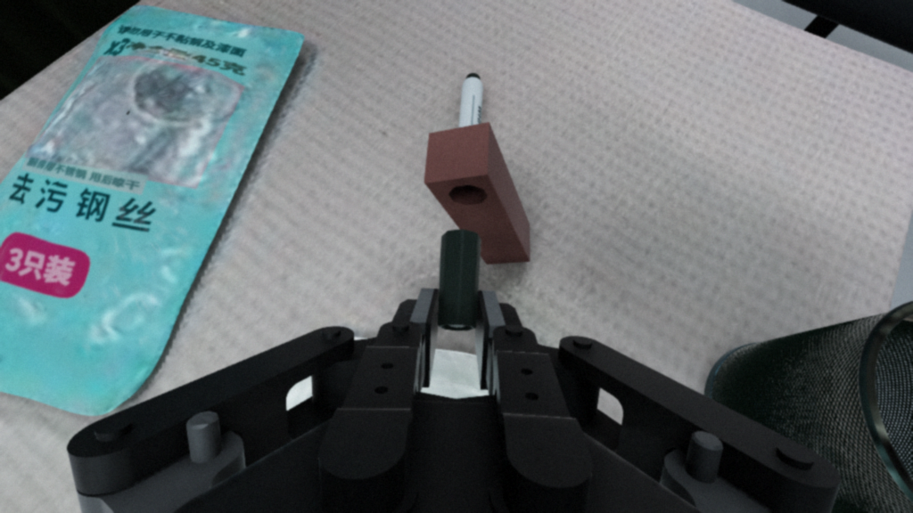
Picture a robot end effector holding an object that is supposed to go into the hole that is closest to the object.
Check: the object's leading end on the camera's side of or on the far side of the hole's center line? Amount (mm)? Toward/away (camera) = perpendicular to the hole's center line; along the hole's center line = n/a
6.5 mm to the camera's side
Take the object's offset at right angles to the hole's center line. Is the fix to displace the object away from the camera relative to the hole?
Yes
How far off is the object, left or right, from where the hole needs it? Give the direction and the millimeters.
1.8 mm left
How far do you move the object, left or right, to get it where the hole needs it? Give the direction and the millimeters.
1.8 mm right
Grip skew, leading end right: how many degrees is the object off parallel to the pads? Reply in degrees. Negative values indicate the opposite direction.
0.5
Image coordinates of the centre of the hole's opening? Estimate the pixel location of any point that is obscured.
[468, 195]
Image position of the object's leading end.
[461, 237]
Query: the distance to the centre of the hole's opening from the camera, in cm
17.7 cm
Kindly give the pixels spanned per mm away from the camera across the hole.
1.2
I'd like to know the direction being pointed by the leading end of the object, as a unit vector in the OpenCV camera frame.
[0.05, -0.93, 0.37]
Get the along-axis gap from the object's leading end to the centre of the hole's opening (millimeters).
23.3
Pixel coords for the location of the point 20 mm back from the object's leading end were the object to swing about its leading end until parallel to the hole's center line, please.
[458, 284]
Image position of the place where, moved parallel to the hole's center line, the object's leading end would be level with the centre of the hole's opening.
[464, 187]
